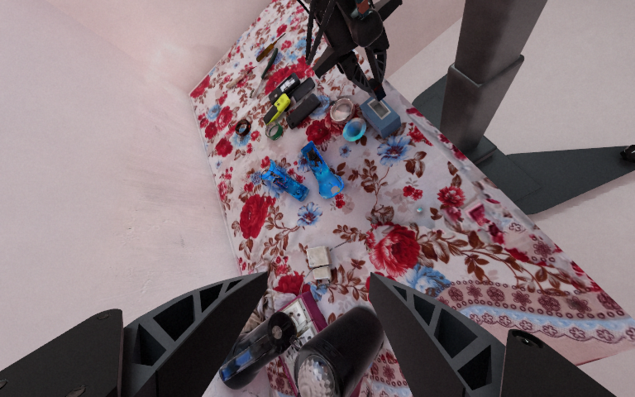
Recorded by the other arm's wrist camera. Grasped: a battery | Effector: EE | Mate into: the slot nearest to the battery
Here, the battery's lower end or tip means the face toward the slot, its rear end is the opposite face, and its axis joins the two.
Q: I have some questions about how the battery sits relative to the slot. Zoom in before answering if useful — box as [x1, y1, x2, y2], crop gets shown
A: [320, 40, 420, 140]
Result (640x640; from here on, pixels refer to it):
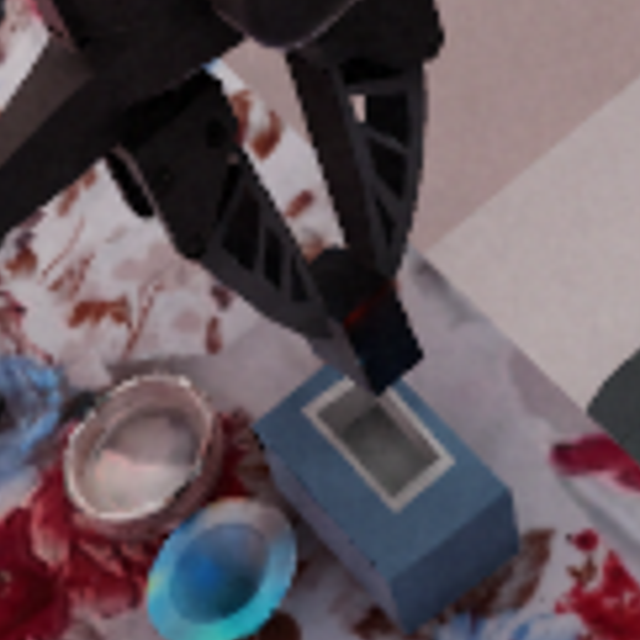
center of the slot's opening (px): [379, 433]
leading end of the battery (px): [370, 355]
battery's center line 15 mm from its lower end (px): [350, 312]
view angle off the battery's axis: 60.3°
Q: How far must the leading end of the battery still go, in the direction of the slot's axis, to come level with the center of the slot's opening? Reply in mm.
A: Can't tell exactly at this size: probably 7 to 56 mm. A closer look would help.
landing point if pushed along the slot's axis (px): [393, 436]
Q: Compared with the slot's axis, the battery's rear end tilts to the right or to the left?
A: left
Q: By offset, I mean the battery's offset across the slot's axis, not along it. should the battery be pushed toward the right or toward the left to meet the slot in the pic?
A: toward the left
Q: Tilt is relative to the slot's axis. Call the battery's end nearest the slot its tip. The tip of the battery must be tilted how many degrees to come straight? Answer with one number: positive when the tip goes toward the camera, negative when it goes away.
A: -20.6°
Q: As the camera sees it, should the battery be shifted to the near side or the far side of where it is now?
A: the far side
